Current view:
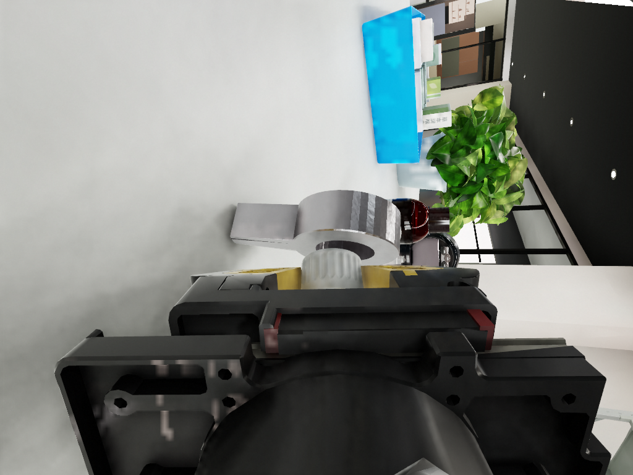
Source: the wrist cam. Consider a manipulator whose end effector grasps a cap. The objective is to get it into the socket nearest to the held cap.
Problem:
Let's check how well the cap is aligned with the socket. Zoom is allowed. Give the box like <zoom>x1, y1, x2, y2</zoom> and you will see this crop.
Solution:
<zoom>260, 170, 410, 320</zoom>
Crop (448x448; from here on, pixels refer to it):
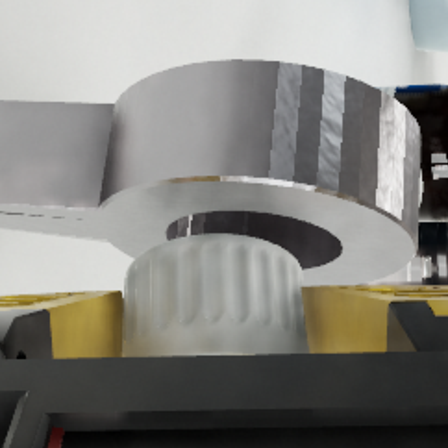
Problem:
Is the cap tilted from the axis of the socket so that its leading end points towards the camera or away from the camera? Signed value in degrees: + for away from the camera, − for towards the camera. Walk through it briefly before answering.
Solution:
Leading end at (213, 271)
10 mm back along its center line: (215, 327)
If it were straight, that would be at (206, 330)
The difference has a component of 2.3 px towards the camera
At about 1.51 px/mm, that's 2.3 / 1.51 = 1.5 mm
Its tail end leans asin(1.5 / 10) = 9° that way, so its leading end points away from the camera
Answer: 9
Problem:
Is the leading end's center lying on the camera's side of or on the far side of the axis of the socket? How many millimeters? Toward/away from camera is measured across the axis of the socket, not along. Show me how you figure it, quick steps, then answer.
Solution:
Leading end at (213, 271), socket at (253, 243)
Gap along the axis ≈ 7.5 mm
Pushed straight in, it lands at (217, 228)
Its miss has a component of 10.8 px towards the camera
Scale that way ≈ 1.96 px/mm
Offset = 10.8 / 1.96 = 5.5 mm
Answer: Camera's side, 5.5 mm
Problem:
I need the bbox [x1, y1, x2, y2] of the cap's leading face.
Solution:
[125, 229, 301, 307]
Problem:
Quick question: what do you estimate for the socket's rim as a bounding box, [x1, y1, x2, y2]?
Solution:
[165, 210, 342, 271]
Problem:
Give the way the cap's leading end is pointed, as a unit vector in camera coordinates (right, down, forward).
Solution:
[-0.01, -0.86, 0.50]
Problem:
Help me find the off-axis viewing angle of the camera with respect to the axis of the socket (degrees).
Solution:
71°
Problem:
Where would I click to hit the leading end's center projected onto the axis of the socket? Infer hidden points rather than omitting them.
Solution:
(249, 284)
